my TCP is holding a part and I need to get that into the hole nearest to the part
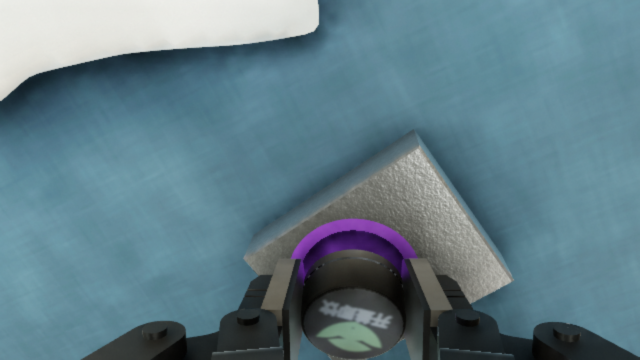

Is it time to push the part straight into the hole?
No. Tilt the part's rear end 9.6 deg closer to the camera, pivoting on its leading end. Then slide it straight in.
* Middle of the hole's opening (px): [354, 278]
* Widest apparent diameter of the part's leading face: 99 px
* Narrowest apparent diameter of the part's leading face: 74 px
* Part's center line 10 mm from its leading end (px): [353, 312]
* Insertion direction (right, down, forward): [0.08, -0.36, 0.93]
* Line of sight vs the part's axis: 42.8 deg
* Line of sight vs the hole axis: 32.2 deg
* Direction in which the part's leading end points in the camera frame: [0.06, -0.52, 0.86]
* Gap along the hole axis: 5 mm
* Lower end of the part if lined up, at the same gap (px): [353, 288]
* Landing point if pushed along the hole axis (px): [353, 278]
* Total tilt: 9.7 deg
